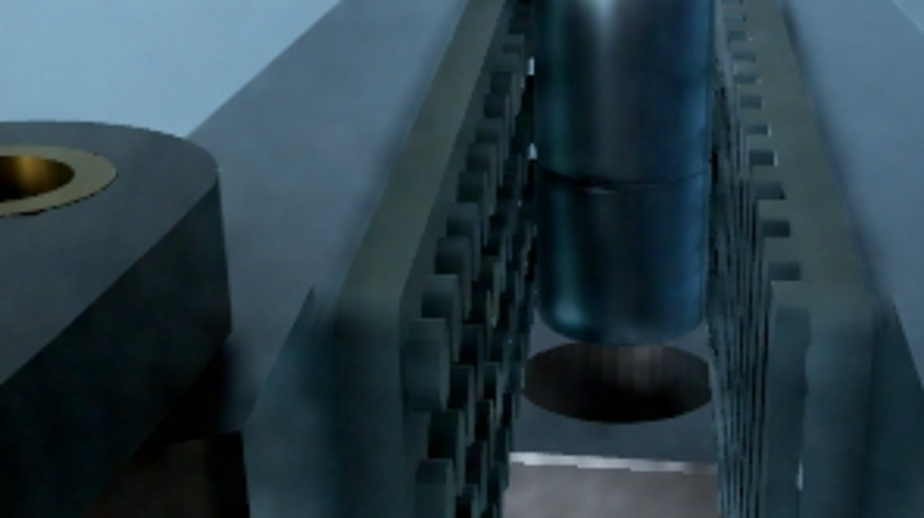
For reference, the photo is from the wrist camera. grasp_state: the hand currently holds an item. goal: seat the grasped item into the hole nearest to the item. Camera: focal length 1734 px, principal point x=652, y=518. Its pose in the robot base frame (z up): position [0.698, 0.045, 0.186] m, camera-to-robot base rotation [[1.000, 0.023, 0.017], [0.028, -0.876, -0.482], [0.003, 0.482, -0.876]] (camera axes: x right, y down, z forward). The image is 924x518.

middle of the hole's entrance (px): x=617, y=379
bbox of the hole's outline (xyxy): [515, 339, 719, 423]
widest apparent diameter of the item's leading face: 168 px
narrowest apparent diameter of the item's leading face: 65 px
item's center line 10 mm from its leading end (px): x=622, y=164
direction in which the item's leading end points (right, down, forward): [-0.02, 0.87, 0.49]
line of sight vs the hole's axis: 66°
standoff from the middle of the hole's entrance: 6 mm
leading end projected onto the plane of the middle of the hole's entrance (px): x=619, y=399
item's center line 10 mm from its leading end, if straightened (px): x=624, y=164
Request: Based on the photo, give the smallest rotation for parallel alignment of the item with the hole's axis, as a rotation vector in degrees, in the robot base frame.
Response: [0, 0, -1]
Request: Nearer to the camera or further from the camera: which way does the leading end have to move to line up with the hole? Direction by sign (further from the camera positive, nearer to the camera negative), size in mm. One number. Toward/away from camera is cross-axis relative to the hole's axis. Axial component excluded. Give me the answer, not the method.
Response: 3
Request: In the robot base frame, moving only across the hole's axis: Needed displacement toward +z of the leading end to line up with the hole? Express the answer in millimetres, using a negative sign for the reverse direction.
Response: -3
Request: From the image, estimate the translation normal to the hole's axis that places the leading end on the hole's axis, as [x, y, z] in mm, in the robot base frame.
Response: [-0.2, 0.0, -3.2]
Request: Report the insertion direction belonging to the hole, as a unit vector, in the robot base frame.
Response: [0.00, -1.00, 0.00]
